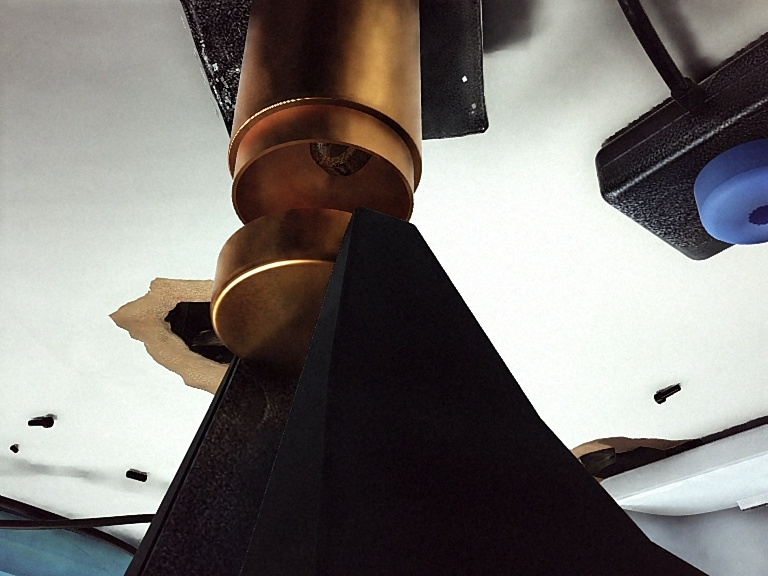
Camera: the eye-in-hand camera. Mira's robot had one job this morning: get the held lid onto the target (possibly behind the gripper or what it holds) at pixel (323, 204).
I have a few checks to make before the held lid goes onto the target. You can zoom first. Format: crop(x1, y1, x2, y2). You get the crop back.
crop(120, 40, 480, 400)
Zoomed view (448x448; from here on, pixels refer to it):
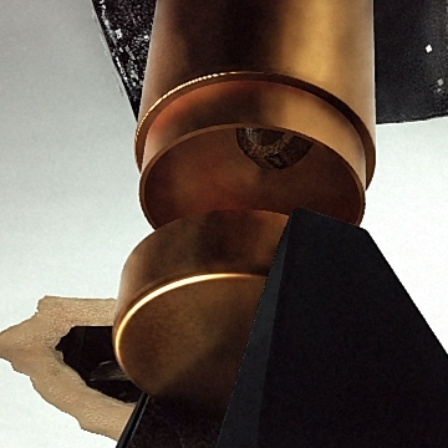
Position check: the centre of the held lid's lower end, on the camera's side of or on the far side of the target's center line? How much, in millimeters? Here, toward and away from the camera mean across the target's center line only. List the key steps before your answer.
Leading end at (246, 294), target at (252, 204)
Gap along the axis ≈ 10.2 mm
Pushed straight on, it lands at (250, 234)
Its miss has a component of 30.7 px away from the camera
Scale that way ≈ 4.64 px/mm
Offset = 30.7 / 4.64 = 6.6 mm
Final answer: far side, 6.6 mm
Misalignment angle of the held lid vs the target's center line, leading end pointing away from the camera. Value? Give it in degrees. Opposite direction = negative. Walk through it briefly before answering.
Leading end at (246, 294)
10 mm back along its center line: (242, 354)
If it were straight, that would be at (242, 357)
The difference has a component of 2.8 px towards the camera
At about 4.13 px/mm, that's 2.8 / 4.13 = 0.7 mm
Its back end leans asin(0.7 / 10) = 4° that way, so its leading end points away from the camera
Final answer: 4
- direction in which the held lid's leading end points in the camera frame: [0.00, -0.78, 0.62]
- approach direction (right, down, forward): [0.01, -0.82, 0.57]
